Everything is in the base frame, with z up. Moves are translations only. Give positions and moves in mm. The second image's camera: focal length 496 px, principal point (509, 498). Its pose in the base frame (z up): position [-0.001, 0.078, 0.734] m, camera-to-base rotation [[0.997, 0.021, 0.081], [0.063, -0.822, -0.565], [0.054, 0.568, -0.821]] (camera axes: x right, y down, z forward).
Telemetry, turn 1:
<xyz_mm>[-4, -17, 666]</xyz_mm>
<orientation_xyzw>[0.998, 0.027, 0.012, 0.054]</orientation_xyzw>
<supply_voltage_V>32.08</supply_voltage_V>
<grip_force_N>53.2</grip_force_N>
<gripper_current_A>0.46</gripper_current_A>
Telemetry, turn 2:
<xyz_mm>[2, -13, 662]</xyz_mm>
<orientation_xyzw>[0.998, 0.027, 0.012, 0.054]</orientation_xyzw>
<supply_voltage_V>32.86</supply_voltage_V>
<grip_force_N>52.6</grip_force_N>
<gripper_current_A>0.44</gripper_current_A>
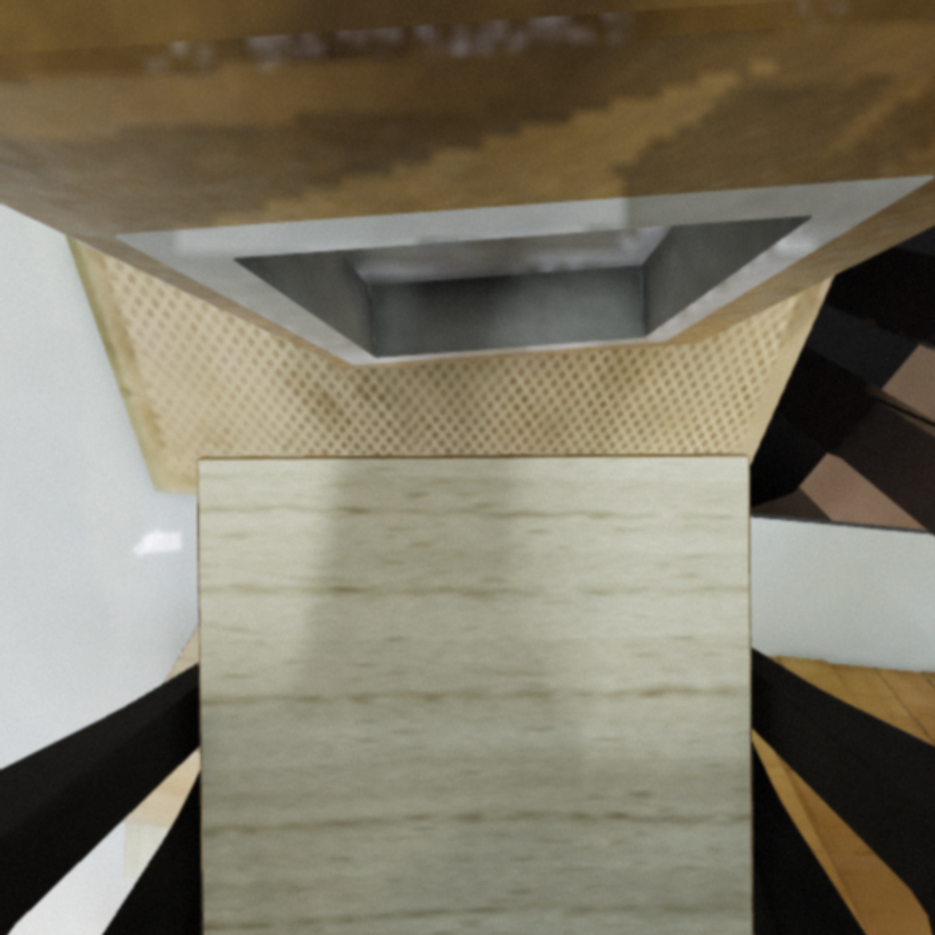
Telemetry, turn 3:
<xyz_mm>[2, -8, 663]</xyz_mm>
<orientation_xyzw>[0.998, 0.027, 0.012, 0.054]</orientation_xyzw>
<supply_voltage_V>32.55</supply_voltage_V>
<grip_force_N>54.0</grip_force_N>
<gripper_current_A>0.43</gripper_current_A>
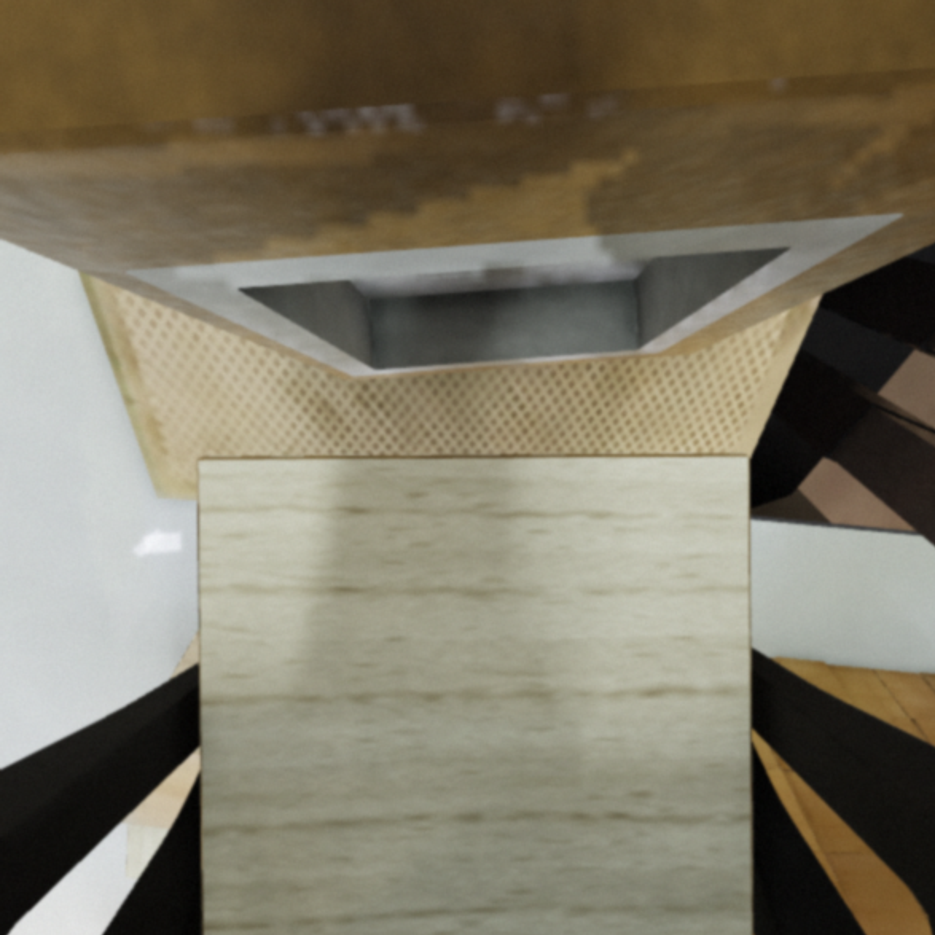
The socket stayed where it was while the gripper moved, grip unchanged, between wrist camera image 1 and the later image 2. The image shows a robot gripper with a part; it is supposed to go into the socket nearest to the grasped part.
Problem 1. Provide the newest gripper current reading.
0.43 A
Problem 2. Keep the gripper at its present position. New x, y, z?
[2, -8, 663]
